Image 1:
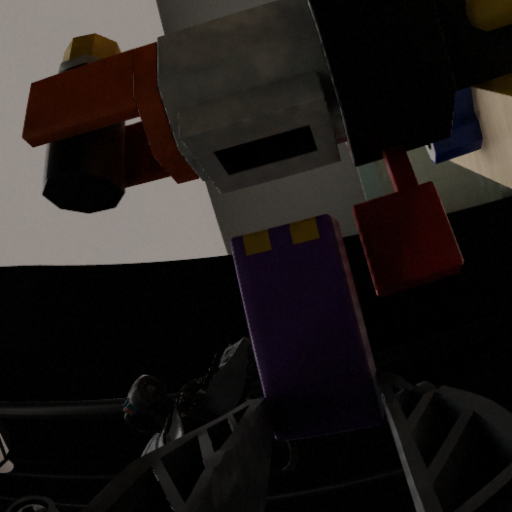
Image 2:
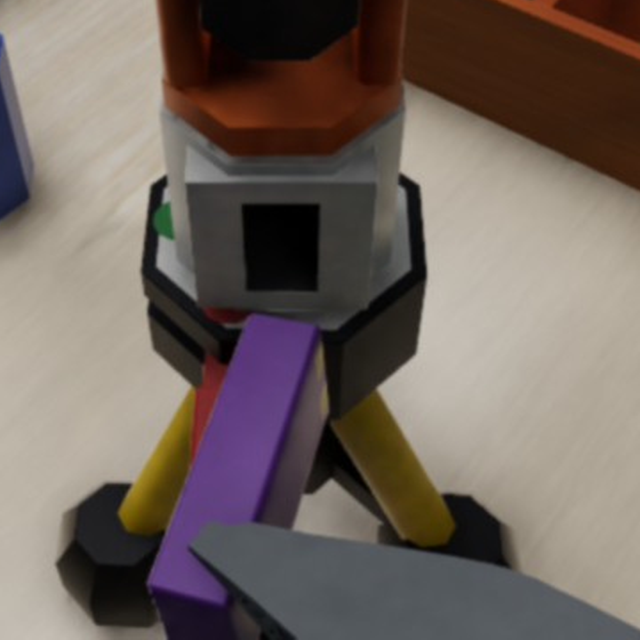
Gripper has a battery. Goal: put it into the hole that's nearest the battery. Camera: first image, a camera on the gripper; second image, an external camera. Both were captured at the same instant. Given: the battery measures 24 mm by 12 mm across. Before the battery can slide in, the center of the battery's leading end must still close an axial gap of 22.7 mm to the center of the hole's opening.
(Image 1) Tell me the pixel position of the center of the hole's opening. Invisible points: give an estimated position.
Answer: [267, 151]
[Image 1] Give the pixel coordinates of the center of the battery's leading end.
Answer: [284, 227]
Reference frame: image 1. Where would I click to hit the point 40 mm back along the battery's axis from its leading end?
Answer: [323, 392]
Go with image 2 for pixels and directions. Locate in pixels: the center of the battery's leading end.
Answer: [291, 359]
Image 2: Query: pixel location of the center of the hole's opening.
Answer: [281, 249]
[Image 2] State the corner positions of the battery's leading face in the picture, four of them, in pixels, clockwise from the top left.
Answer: [248, 308], [322, 321], [331, 408], [263, 394]
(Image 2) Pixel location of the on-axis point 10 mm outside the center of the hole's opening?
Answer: [280, 295]
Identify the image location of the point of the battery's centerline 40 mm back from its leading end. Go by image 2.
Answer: [216, 578]
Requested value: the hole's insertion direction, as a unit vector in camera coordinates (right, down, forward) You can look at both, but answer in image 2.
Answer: [0.08, -0.76, 0.64]
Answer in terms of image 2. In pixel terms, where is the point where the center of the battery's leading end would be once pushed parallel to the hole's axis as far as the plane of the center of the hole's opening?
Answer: [291, 252]
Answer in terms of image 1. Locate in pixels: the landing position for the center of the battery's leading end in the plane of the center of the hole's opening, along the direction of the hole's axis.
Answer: [267, 147]
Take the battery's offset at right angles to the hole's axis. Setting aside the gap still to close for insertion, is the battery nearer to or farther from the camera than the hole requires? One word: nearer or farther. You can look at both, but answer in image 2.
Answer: farther
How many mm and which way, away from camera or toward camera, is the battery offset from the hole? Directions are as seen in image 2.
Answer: 0.6 mm away from the camera.
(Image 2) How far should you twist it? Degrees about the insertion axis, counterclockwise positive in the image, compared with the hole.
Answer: -4.9
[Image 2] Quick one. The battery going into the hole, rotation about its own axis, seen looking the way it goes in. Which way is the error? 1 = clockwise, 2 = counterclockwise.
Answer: 2
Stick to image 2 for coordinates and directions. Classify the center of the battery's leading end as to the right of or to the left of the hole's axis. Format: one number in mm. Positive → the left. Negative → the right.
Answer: -1.9
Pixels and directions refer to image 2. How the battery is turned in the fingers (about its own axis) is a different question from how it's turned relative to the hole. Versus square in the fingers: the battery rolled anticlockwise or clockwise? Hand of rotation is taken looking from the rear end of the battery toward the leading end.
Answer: anticlockwise
